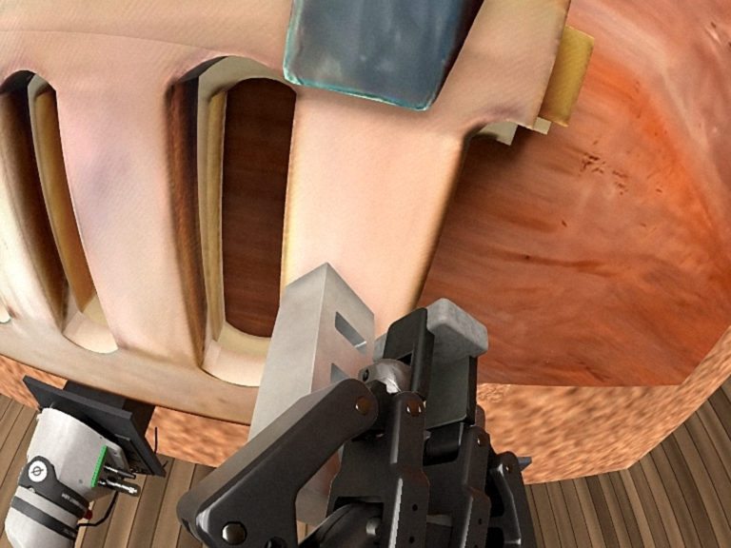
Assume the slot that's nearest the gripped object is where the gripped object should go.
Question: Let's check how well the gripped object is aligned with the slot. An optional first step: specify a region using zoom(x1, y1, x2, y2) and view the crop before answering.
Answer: zoom(310, 230, 530, 450)
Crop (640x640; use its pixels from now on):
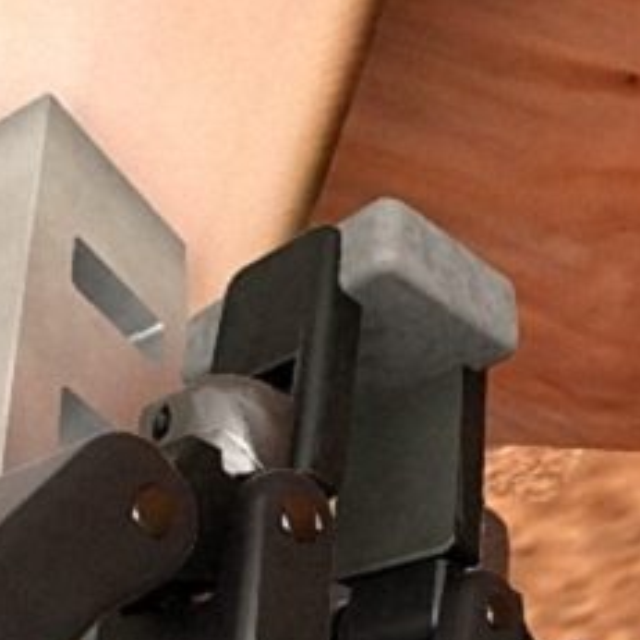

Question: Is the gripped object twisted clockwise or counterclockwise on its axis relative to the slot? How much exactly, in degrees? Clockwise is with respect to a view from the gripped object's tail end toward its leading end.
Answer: Counterclockwise, 1°

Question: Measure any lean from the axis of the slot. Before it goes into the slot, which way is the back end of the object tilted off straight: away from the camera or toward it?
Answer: The back end is tilted 20° toward the camera.

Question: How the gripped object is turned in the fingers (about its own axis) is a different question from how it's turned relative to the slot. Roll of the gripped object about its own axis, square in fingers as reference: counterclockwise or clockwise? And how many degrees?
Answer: Counterclockwise, 1°

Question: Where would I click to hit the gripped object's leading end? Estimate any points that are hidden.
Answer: (246, 388)

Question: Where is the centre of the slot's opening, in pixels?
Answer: (115, 461)

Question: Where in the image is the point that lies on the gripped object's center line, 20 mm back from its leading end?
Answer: (340, 339)

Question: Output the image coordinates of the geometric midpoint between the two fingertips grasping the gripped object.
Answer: (358, 301)

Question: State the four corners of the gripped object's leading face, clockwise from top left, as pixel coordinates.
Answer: (182, 318), (311, 391), (307, 455), (172, 384)

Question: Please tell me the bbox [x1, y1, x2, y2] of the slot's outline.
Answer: [57, 381, 166, 535]

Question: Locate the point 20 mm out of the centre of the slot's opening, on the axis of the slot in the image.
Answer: (220, 418)

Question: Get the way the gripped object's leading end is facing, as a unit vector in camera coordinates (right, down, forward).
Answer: [-0.61, 0.50, 0.61]

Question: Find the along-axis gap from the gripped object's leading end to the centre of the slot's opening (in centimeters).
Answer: 2.58 cm

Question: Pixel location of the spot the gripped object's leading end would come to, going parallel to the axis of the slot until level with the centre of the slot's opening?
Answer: (108, 446)

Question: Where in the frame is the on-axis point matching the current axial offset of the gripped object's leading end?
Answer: (253, 404)

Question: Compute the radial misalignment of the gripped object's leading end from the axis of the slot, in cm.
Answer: 0.26 cm
